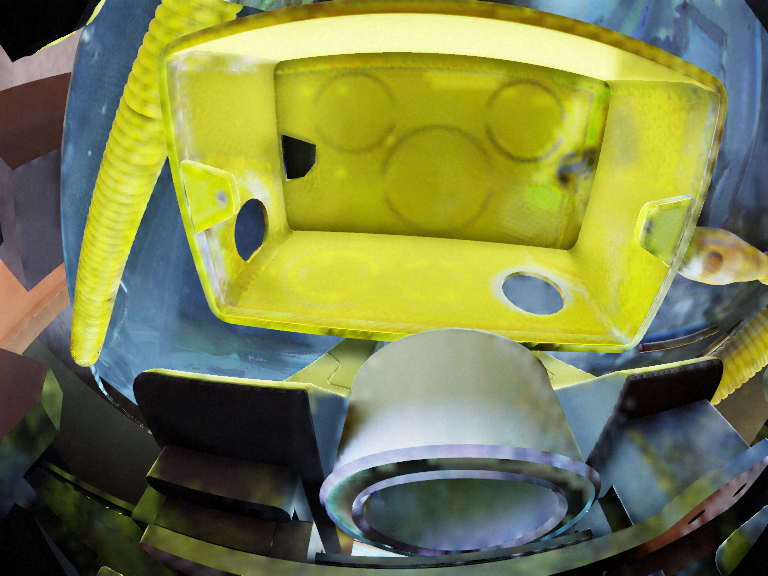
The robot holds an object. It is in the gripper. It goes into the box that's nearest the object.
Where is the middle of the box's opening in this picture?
(445, 200)

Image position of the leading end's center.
(450, 412)

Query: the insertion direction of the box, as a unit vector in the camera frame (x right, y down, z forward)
[0.13, -0.57, 0.81]

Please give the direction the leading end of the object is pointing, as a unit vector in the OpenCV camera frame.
[0.14, -0.47, 0.87]

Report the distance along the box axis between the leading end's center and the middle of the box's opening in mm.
18.0 mm

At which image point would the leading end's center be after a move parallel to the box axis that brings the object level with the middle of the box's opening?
(449, 345)

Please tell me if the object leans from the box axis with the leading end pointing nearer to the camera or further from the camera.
Further

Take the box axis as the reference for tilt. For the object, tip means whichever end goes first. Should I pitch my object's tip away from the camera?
No.

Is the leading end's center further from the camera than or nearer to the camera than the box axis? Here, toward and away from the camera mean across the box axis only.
Further

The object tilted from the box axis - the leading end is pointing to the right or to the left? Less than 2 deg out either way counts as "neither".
neither
